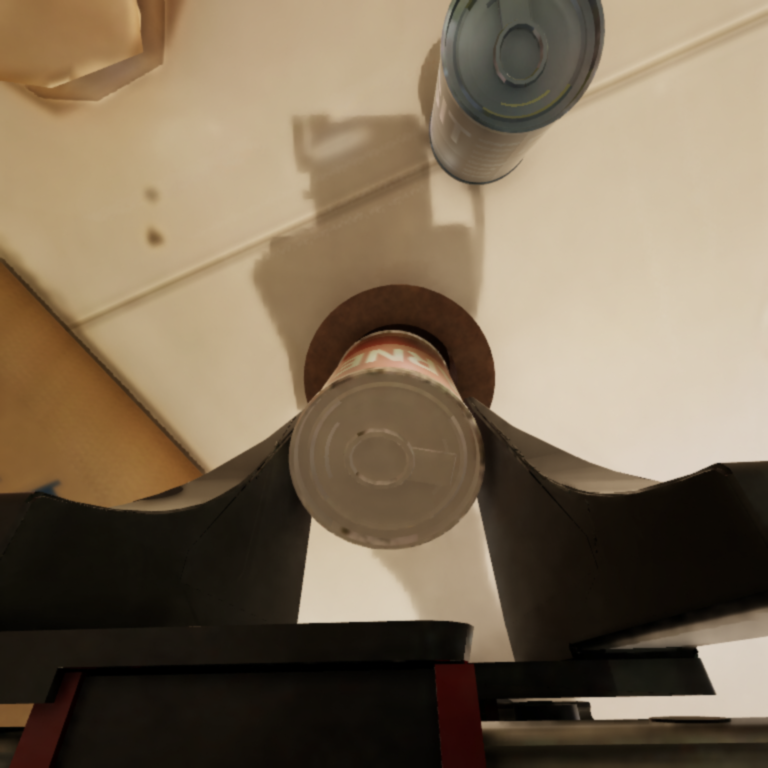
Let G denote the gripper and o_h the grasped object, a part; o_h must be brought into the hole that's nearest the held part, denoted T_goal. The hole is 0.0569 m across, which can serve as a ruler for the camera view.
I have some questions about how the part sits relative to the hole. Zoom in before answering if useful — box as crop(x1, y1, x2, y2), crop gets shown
crop(250, 300, 510, 560)
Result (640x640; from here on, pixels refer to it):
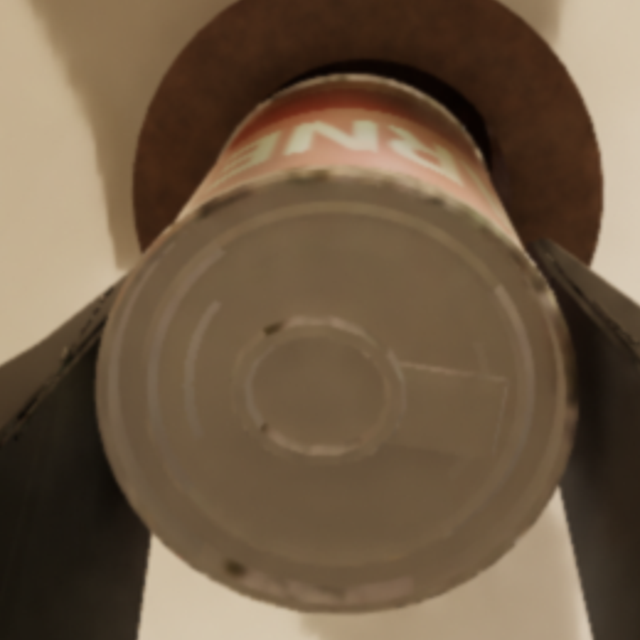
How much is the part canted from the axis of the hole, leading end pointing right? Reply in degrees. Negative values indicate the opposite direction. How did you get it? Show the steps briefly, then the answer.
Leading end at [350, 217]
50 mm back along its center line: [344, 309]
If it were straight, that would be at [339, 307]
The difference has a component of 4.5 px right
At about 7.19 px/mm, that's 4.5 / 7.19 = 0.6 mm
Its back end leans asin(0.6 / 50) = 1° that way, so its leading end points left
=> -1
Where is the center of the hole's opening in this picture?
[365, 204]
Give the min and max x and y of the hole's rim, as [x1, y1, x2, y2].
[220, 59, 511, 340]
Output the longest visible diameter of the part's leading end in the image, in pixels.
287
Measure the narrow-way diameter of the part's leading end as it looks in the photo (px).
276
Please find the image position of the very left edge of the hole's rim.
[221, 203]
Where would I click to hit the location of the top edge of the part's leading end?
[351, 73]
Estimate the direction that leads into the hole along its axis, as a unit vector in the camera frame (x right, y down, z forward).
[0.05, -0.24, 0.97]
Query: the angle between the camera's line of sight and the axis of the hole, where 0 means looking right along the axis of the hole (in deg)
14
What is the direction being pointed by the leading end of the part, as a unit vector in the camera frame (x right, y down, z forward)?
[0.04, -0.25, 0.97]
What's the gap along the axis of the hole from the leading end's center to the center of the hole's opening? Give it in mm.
Can't tell exactly from nearly end-on: probably 0 to 18 mm. A look from the side would help.
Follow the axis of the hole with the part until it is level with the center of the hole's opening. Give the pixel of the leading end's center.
[352, 204]
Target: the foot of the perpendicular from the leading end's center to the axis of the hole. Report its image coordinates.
[364, 217]
